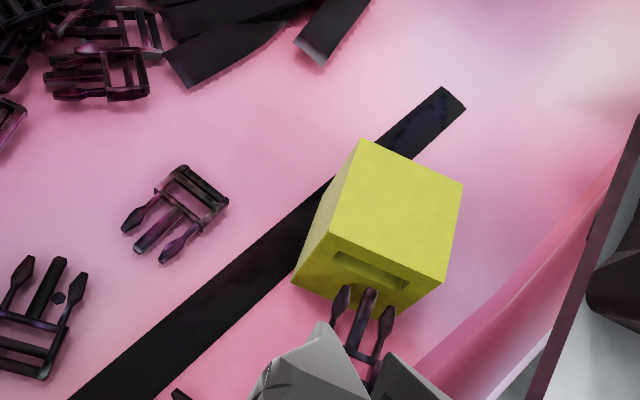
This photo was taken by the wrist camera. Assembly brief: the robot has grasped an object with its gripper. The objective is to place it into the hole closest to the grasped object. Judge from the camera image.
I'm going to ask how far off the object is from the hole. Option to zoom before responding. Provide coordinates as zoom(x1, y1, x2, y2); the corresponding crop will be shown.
zoom(290, 220, 470, 400)
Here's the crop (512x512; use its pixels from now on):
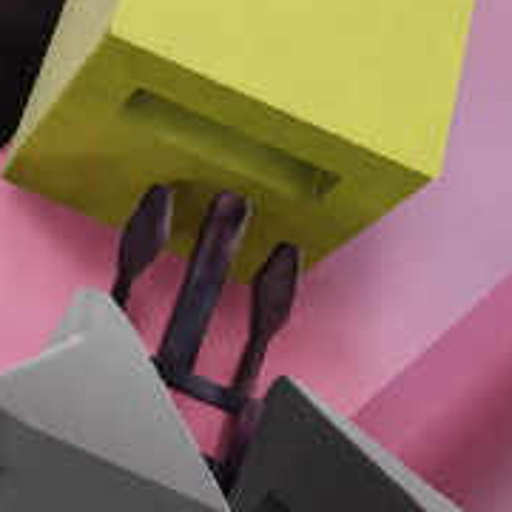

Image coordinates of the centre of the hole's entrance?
(227, 147)

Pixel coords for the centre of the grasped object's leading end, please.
(234, 196)

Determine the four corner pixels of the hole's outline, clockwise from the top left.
(138, 86), (345, 178), (311, 205), (112, 117)

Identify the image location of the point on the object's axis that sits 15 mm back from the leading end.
(188, 320)

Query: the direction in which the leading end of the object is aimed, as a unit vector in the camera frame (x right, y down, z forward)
[0.37, -0.88, 0.30]

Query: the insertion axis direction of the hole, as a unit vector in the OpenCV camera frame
[0.29, -0.78, 0.56]

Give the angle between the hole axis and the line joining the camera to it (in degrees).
62

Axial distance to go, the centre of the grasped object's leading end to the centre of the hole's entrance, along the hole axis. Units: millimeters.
1.2 mm

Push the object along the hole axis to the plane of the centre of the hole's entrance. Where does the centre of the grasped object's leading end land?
(236, 187)

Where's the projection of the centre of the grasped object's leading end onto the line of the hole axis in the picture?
(224, 156)

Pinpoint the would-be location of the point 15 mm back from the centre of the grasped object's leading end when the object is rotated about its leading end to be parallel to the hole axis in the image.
(201, 314)

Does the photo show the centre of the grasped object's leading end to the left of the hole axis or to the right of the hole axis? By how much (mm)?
2.2 mm right

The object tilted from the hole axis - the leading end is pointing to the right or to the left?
Right

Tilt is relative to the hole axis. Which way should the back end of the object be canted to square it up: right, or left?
It should be canted right.

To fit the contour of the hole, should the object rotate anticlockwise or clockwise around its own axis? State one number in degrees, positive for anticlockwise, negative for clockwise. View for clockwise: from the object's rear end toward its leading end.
1

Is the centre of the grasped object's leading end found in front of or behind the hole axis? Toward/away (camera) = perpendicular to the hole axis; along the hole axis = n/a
Behind

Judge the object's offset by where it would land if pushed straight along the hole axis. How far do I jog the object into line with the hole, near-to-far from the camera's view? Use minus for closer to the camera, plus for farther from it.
-8.6 mm

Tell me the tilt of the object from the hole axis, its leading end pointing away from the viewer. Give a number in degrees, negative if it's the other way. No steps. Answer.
-16

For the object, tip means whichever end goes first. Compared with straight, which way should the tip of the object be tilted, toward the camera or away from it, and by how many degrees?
Away from the camera, 16°

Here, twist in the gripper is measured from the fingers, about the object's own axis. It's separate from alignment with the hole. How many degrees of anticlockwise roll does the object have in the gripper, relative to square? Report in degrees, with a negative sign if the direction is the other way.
0
